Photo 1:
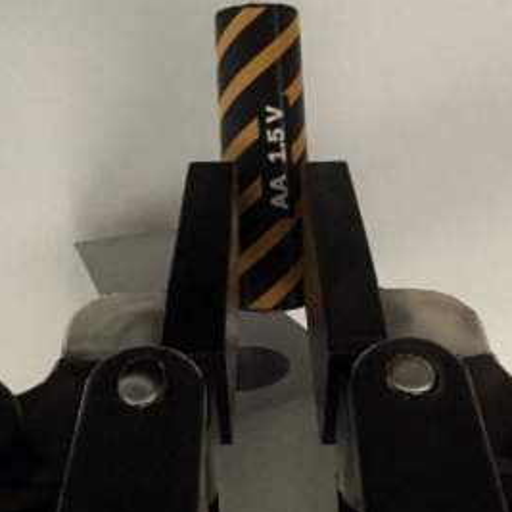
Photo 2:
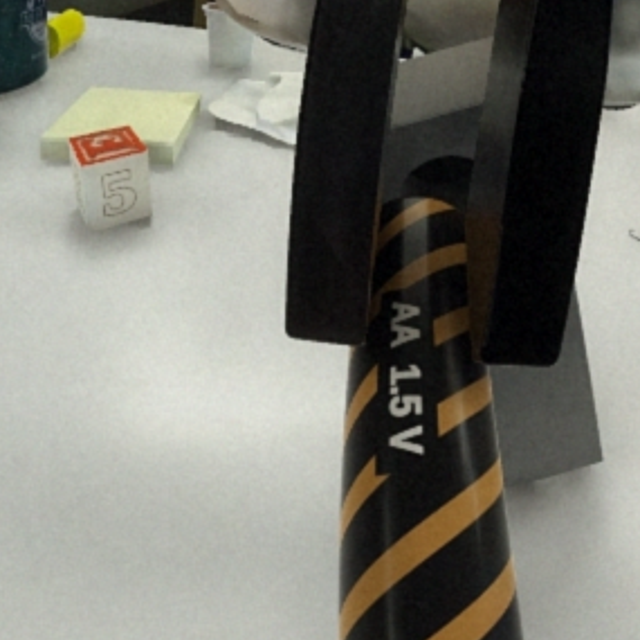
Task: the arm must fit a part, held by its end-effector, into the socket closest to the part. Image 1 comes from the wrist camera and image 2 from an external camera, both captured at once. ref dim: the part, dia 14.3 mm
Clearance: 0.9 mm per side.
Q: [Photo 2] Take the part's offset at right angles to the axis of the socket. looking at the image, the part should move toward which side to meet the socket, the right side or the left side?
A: the right side

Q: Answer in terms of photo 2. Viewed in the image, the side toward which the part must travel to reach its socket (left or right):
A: Right

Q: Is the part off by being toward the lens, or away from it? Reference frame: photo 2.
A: Toward the lens, 4 mm.

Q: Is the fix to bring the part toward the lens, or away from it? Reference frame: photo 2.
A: Away from the lens, 4 mm.

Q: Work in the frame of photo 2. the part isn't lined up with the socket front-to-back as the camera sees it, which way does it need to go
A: back, away from the camera

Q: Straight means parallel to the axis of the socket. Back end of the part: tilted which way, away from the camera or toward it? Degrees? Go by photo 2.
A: Away from the camera, 10.2°

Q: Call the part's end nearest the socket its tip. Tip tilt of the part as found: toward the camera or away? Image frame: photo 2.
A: As found, the tip is tilted 10.2° toward the camera.

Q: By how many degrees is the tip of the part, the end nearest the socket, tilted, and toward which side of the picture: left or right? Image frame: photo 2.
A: 3.0° to the right
